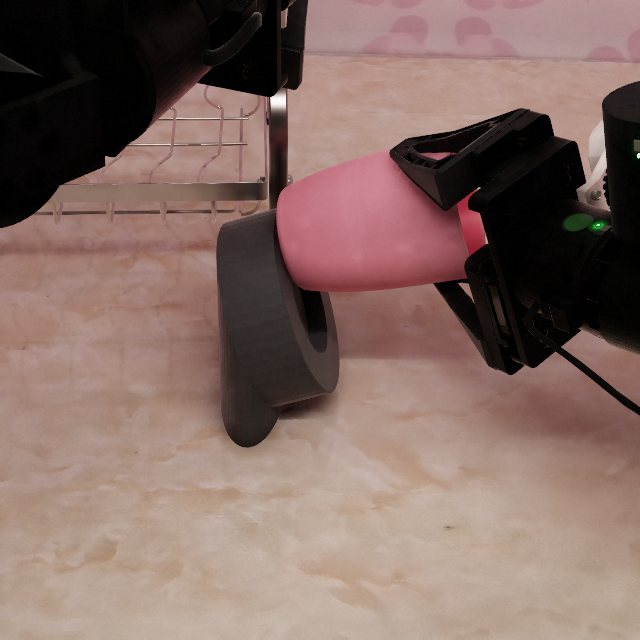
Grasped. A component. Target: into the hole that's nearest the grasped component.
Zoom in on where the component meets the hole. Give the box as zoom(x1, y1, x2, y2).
zoom(210, 40, 570, 400)
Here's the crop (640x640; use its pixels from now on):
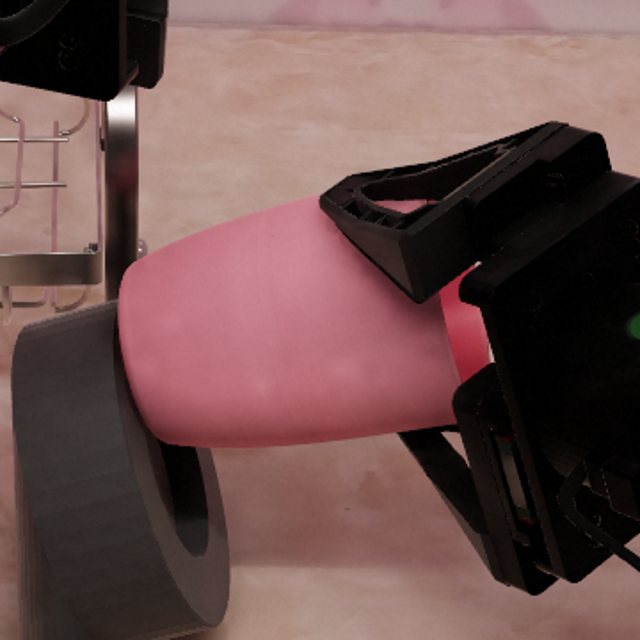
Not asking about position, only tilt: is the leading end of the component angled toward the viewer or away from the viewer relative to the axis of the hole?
Away
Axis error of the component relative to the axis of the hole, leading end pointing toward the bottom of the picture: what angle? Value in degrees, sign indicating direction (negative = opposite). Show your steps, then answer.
Leading end at (145, 354)
50 mm back along its center line: (297, 324)
If it were straight, that would be at (296, 313)
The difference has a component of 11.1 px toward the bottom of the picture
At about 3.23 px/mm, that's 11.1 / 3.23 = 3.4 mm
Its tail end leans asin(3.4 / 50) = 4° that way, so its leading end points toward the top of the picture
=> -4
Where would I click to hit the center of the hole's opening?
(175, 460)
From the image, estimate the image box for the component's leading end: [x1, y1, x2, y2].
[114, 267, 174, 441]
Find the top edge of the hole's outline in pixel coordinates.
(149, 363)
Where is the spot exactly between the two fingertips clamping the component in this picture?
(374, 303)
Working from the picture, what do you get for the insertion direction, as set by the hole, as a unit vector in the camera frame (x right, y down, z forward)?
[-0.94, 0.24, 0.23]
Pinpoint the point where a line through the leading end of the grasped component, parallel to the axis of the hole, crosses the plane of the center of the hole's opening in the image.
(134, 357)
